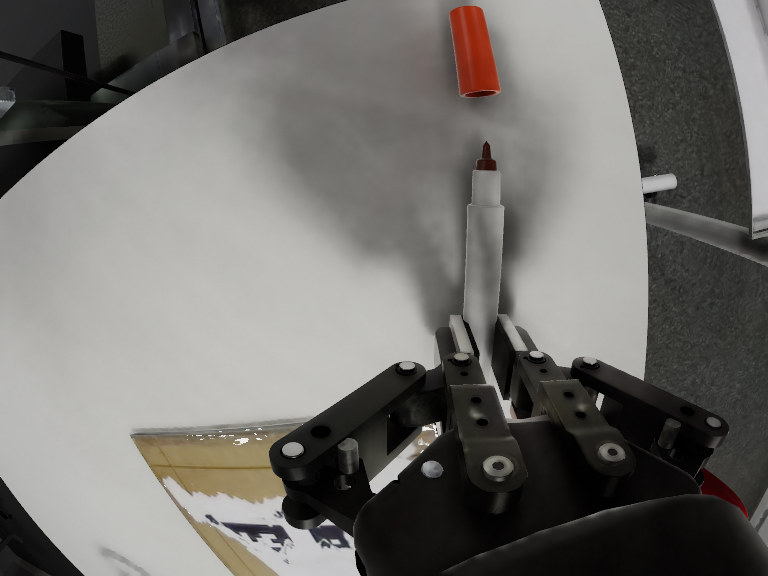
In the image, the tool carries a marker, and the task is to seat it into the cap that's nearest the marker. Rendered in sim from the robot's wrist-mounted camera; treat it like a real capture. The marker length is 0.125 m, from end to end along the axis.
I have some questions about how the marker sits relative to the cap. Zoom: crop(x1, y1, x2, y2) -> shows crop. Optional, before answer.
crop(410, 60, 570, 220)
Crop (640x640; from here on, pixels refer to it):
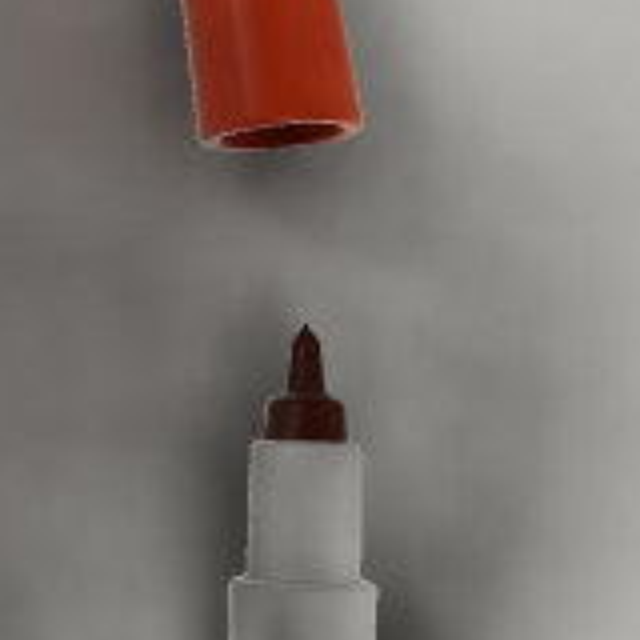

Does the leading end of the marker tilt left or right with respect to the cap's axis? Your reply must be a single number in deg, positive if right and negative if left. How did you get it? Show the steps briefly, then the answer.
Leading end at (306, 323)
30 mm back along its center line: (302, 619)
If it were straight, that would be at (337, 617)
The difference has a component of 34.8 px left
At about 9.74 px/mm, that's 34.8 / 9.74 = 3.6 mm
Its back end leans asin(3.6 / 30) = 7° that way, so its leading end points right
Final answer: 7
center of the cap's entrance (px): (282, 136)
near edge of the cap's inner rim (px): (280, 126)
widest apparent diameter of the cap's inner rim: 122 px
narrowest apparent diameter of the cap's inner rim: 20 px
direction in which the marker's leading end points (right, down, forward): [-0.02, -0.95, -0.30]
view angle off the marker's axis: 85°
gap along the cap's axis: 18.9 mm
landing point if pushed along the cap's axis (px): (280, 139)
